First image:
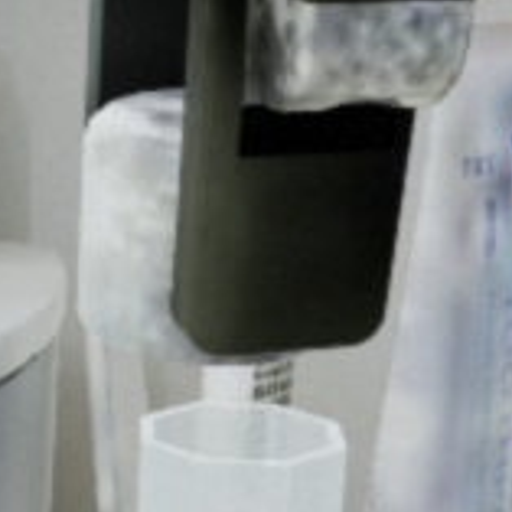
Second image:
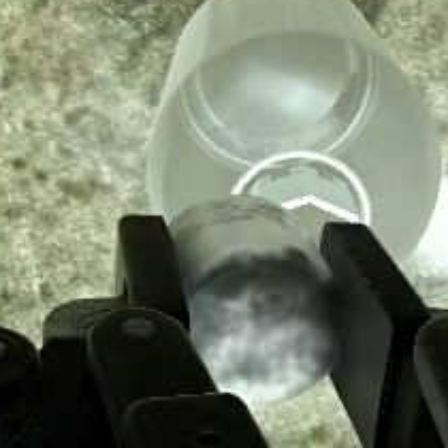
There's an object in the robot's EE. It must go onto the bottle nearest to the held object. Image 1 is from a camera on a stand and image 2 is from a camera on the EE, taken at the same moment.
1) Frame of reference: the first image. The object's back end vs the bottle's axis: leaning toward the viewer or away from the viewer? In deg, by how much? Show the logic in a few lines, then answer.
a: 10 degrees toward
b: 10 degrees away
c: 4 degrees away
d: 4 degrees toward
If it were straight, the object would be seen about 78° from end-on
It's seen about 68° from end-on
Its back end leans 78 - 68 = 10° toward the viewer, so its leading end points away from the viewer
Final answer: a

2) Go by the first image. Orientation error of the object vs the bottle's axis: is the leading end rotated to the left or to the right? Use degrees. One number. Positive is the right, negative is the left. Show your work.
Leading end at (204, 313)
10 mm back along its center line: (211, 228)
If it were straight, that would be at (209, 224)
The difference has a component of 2.2 px to the right
At about 9.11 px/mm, that's 2.2 / 9.11 = 0.2 mm
Its back end leans asin(0.2 / 10) = 1° that way, so its leading end points to the left
Final answer: -1

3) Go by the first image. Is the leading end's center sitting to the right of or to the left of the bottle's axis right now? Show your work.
Leading end at (204, 313), bottle at (241, 430)
Gap along the axis ≈ 10.1 mm
Pushed straight on, it lands at (198, 399)
Its miss has a component of 44.4 px to the left
Scale that way ≈ 9.0 px/mm
Offset = 44.4 / 9.0 = 4.9 mm
Final answer: Left

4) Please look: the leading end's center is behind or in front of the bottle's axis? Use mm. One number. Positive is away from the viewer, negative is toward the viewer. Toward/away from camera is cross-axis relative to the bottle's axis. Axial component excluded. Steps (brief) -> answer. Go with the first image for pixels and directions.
The first image: leading end at (204, 313), bottle at (241, 430)
The second image: leading end at (232, 272), bottle at (304, 257)
Let g be the gap along the axis, d the offset away from the first image's camera, and s the offset to the right in the first image
s ≈ -4.9 mm
In the first image it looks 12.9 mm out along the axis: 0.96 g + 0.29 d = 12.9
In the second image it looks -12.1 mm across the axis (right is positive): -0.79 d + 0.61 s = -12.1
Solving: g = 10.0 mm, d = 11.5 mm
Final answer: 11.5
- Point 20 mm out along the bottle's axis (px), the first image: (254, 244)
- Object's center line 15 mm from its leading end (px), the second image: (248, 313)
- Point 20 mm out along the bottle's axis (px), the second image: (311, 303)
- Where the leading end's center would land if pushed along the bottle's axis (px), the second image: (233, 251)
